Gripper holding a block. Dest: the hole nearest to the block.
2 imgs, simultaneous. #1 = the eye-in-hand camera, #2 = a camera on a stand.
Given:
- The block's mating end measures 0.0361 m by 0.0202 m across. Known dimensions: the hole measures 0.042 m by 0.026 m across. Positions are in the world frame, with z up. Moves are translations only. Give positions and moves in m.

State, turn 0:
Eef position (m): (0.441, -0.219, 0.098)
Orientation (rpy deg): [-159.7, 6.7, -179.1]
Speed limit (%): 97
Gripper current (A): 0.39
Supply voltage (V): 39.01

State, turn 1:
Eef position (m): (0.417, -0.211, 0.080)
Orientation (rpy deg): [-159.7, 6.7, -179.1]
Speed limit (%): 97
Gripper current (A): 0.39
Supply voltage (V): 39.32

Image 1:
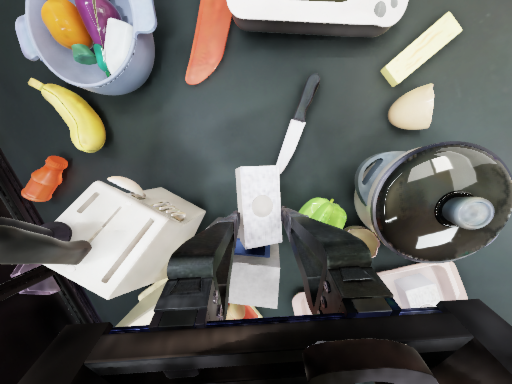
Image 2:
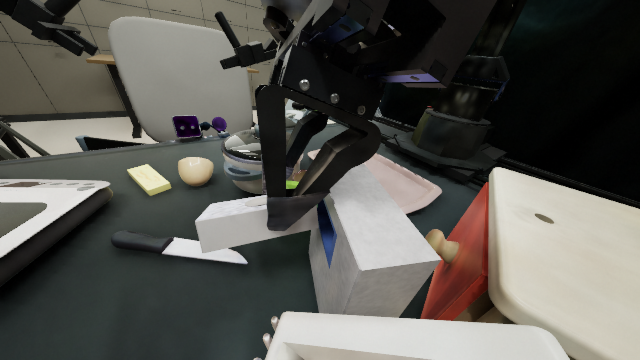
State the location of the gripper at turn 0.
(0.441, -0.219, 0.098)
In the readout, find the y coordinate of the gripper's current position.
-0.211 m
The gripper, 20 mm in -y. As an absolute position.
(0.417, -0.231, 0.080)
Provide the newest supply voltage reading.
39.32 V
